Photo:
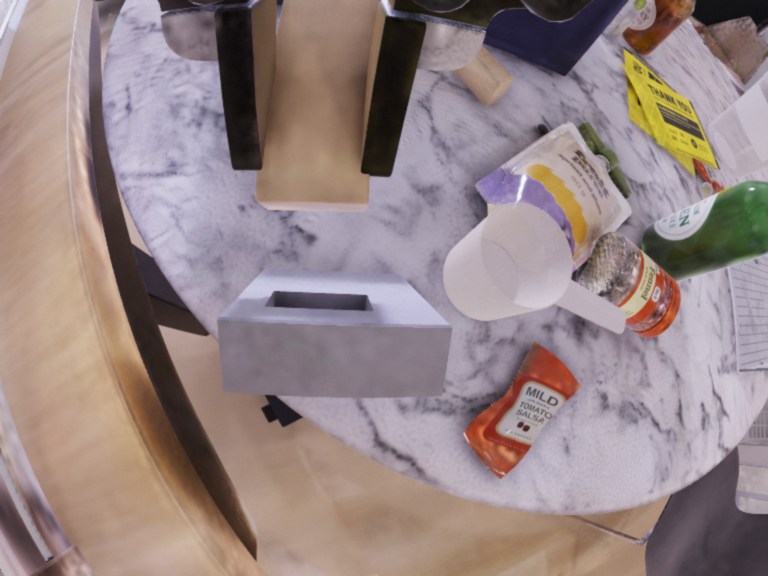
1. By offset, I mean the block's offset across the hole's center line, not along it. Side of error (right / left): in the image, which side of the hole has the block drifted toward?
Left

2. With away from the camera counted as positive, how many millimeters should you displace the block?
2.1 mm

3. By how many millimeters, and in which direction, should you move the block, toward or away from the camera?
2.1 mm away from the camera

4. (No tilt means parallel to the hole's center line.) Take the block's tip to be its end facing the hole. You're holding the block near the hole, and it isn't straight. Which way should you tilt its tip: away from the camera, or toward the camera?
away
